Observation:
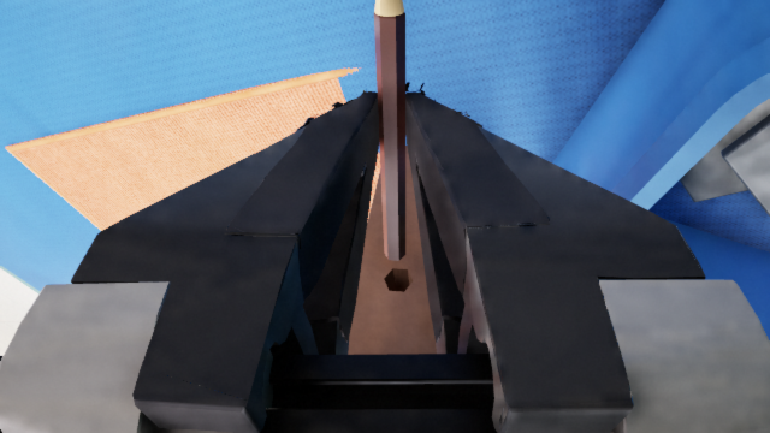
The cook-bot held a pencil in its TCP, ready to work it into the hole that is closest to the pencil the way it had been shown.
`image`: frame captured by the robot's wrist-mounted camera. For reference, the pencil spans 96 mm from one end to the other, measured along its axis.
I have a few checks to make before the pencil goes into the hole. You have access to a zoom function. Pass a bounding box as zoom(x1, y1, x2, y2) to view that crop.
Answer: zoom(290, 160, 450, 320)
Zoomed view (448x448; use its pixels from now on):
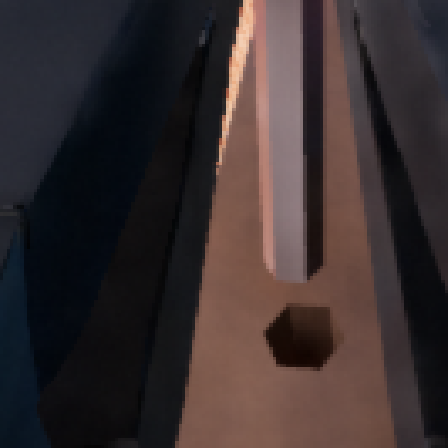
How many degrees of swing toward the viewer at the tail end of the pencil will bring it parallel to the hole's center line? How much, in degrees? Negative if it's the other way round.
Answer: 6
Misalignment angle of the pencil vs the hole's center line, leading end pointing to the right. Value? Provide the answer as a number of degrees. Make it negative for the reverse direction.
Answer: -5
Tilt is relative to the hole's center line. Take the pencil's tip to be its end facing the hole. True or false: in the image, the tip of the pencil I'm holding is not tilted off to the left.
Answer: False
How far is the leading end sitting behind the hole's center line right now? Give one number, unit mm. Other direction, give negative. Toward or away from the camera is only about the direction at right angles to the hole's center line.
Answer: 0.2
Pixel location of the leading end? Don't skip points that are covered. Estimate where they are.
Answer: (293, 264)
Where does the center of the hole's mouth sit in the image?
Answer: (303, 336)
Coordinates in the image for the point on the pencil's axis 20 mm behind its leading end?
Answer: (292, 133)
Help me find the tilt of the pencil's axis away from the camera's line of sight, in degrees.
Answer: 43
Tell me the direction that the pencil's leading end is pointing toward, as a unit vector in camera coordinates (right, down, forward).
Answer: [0.02, 0.74, 0.67]
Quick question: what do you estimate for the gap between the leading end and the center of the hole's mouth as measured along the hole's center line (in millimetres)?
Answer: 14.6
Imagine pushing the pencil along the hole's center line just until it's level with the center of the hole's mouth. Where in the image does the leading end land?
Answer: (304, 334)
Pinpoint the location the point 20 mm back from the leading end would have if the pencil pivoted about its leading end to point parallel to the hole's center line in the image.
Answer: (276, 149)
